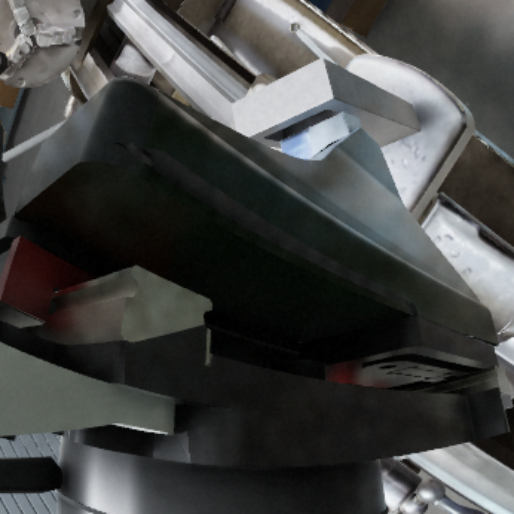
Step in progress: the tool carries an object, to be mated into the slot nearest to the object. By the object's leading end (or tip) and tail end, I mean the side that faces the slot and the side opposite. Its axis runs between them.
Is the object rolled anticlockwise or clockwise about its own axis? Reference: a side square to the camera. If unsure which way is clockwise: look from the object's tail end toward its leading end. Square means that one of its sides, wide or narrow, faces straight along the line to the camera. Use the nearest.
Anticlockwise

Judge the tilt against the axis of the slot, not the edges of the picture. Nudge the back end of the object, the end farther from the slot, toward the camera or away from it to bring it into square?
Away from it

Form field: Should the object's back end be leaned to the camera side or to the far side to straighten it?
The back end should be leaned 2° to the far side.

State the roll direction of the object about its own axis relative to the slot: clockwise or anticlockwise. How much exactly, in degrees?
Clockwise, 2°

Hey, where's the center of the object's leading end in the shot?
[319, 129]

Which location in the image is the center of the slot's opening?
[304, 127]

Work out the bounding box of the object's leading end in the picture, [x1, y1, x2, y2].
[278, 111, 359, 145]

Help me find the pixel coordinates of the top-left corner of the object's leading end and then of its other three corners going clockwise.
[278, 140], [342, 111], [359, 118], [298, 145]

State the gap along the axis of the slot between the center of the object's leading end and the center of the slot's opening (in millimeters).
3 mm

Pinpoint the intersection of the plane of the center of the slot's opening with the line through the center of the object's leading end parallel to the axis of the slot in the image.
[317, 122]
